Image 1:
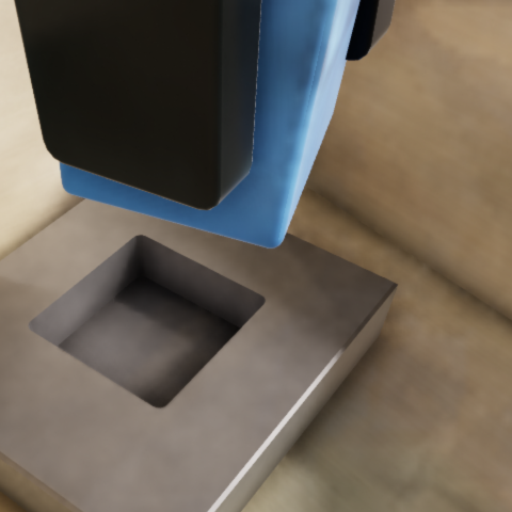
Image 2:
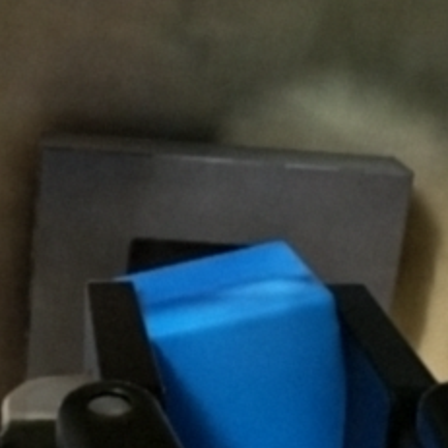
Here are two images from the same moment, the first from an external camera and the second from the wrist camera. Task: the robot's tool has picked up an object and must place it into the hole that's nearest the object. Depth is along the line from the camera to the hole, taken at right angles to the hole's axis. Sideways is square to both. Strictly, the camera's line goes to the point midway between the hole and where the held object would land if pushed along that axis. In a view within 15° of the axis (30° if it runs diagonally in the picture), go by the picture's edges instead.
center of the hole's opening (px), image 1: [148, 312]
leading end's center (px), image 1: [204, 154]
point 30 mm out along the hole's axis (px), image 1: [145, 151]
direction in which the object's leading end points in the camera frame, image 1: [-0.03, 0.55, 0.83]
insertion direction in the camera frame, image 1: [-0.01, 0.59, 0.80]
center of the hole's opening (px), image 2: [202, 314]
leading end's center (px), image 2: [210, 339]
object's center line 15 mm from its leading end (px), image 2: [227, 373]
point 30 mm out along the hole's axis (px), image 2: [225, 379]
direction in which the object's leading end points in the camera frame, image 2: [-0.03, -0.24, 0.97]
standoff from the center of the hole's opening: 30.6 mm
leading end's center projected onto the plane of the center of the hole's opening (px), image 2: [188, 277]
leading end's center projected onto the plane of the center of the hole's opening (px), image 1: [195, 319]
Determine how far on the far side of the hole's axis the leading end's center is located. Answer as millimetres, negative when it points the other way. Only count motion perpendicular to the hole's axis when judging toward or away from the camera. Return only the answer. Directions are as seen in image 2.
-7.9
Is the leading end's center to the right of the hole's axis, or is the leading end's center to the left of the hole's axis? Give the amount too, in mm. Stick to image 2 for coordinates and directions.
0.2 mm left
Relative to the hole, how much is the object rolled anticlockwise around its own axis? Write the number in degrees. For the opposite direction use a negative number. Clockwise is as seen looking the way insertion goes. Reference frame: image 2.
17
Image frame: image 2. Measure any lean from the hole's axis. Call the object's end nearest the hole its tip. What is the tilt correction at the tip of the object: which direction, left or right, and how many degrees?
Right, 2°
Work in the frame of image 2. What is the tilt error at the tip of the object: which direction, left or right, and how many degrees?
Left, 2°
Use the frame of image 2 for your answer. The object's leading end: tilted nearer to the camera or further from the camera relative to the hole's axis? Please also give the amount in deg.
2° further
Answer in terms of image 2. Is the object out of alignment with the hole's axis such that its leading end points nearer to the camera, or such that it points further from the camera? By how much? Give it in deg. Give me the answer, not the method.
2° further
